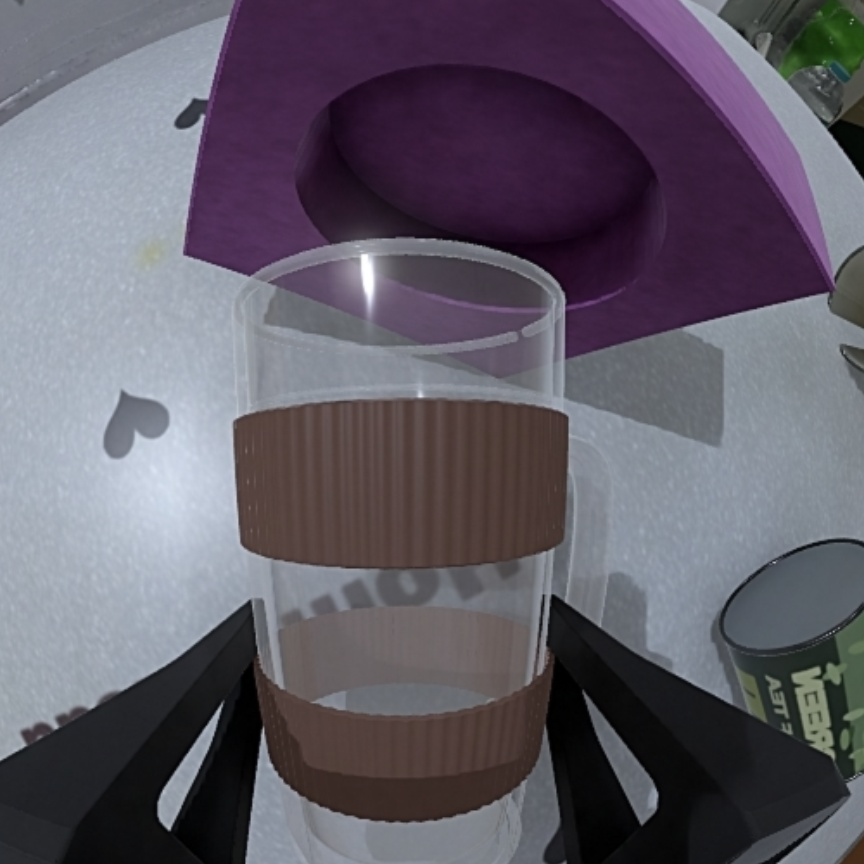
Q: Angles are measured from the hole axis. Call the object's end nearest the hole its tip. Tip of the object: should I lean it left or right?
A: Right.

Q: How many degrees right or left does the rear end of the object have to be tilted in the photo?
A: 14° left.

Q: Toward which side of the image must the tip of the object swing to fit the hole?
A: Right

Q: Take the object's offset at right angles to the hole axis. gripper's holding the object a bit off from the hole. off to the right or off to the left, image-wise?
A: to the left

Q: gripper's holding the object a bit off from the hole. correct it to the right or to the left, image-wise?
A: to the right

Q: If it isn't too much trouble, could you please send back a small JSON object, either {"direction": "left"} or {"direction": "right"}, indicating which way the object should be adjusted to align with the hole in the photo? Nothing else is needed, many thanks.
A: {"direction": "right"}

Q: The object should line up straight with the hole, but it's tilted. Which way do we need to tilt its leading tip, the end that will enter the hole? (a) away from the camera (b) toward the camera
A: a

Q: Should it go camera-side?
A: Yes.

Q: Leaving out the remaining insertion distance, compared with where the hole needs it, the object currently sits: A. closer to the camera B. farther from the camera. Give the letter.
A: B

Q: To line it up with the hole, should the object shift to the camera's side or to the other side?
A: the camera's side
